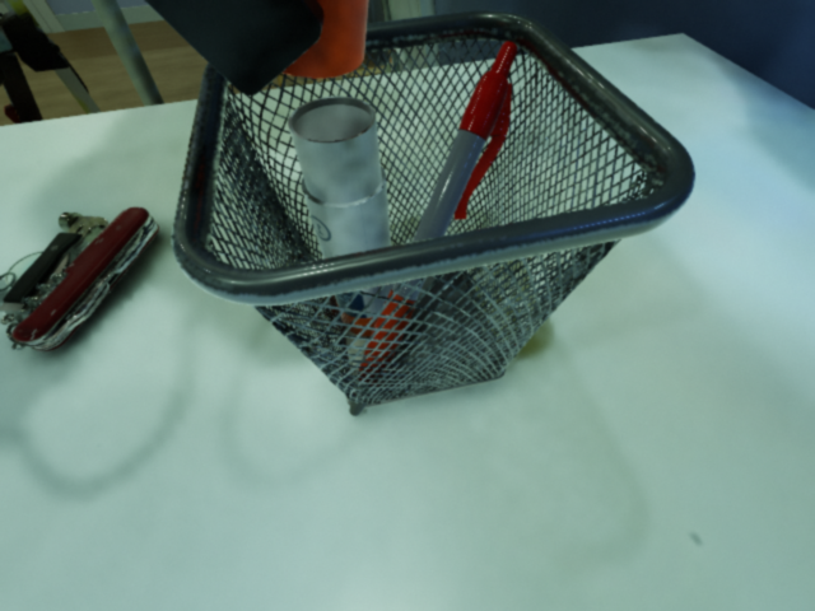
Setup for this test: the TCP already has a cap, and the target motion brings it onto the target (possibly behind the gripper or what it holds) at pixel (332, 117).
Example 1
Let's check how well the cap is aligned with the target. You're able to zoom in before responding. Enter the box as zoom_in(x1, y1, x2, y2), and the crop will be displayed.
zoom_in(210, 0, 440, 230)
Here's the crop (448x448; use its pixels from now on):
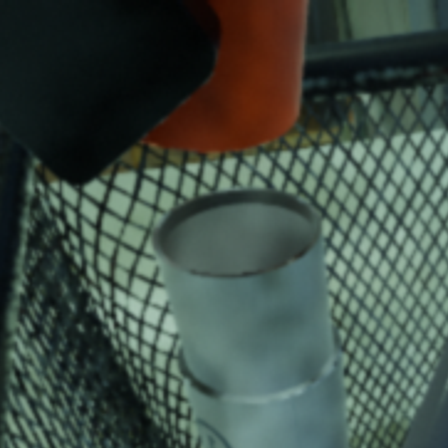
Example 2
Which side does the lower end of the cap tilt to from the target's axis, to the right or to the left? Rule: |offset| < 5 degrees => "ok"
Left
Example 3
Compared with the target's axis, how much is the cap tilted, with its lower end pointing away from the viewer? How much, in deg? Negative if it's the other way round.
6
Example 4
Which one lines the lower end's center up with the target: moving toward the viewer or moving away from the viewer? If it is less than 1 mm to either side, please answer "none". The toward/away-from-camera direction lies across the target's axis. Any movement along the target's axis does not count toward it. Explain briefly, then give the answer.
Lower end at [181, 88], target at [237, 228]
Gap along the axis ≈ 17.9 mm
Pushed straight on, it lands at [215, 239]
Its miss has a component of 8.0 px toward the viewer
Scale that way ≈ 3.85 px/mm
Offset = 8.0 / 3.85 = 2.1 mm
Answer: Away
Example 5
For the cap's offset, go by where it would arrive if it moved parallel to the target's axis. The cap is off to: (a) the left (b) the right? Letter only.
a
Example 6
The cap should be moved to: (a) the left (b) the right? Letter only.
b
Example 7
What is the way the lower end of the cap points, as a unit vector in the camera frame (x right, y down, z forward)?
[-0.20, 0.51, 0.84]
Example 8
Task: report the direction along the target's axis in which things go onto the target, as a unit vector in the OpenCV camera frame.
[0.02, 0.56, 0.83]
